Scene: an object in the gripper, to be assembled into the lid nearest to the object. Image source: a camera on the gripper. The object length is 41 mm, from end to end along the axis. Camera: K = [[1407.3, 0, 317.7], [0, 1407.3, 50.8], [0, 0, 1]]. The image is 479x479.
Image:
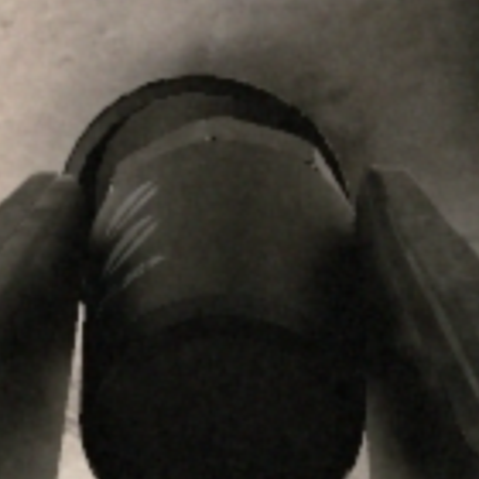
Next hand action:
Tilt the object's tail end 6.4 degrees to the left and 3.2 degrees toward the viewer, pivoting on its leading end. Move the object 3.2 mm to the left and 2.6 mm away from the viewer. Then slide it straight in.
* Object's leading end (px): (226, 238)
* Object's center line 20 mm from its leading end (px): (224, 321)
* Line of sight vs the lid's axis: 20.4 degrees
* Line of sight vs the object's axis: 24.9 degrees
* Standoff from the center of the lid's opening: 10.3 mm
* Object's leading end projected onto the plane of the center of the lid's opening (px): (234, 209)
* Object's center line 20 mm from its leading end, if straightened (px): (207, 306)
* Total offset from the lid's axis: 4.2 mm
